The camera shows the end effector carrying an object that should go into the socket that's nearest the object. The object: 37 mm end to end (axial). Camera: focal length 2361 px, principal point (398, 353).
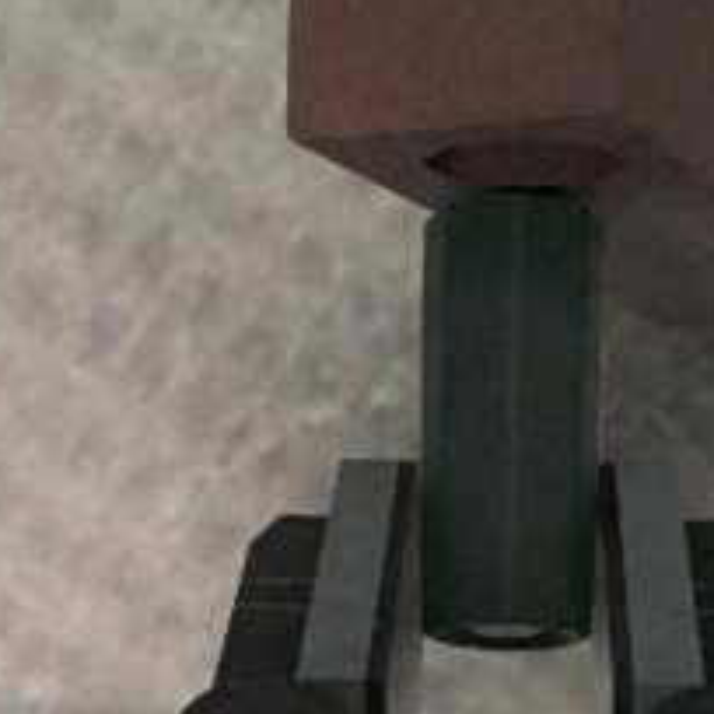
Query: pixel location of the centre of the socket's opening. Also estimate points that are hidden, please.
(525, 164)
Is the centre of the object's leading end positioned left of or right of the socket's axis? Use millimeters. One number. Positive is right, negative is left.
-0.9
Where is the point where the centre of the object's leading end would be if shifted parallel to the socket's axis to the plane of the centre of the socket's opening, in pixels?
(515, 196)
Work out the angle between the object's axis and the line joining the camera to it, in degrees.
69°
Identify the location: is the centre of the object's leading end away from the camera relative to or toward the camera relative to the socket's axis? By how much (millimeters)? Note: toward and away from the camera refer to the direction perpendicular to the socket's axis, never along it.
away, 12.7 mm
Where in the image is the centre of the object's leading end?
(514, 224)
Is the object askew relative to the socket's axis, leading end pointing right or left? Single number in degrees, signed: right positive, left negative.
0
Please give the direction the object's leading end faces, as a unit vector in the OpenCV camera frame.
[0.03, -0.95, 0.30]
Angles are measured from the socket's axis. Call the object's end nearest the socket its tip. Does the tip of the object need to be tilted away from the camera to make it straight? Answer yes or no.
no
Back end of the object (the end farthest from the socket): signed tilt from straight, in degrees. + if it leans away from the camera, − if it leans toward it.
-9°
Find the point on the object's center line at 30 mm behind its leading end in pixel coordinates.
(507, 559)
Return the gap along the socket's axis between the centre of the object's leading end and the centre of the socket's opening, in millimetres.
2.5 mm
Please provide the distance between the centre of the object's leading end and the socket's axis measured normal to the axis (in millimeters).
12.7 mm
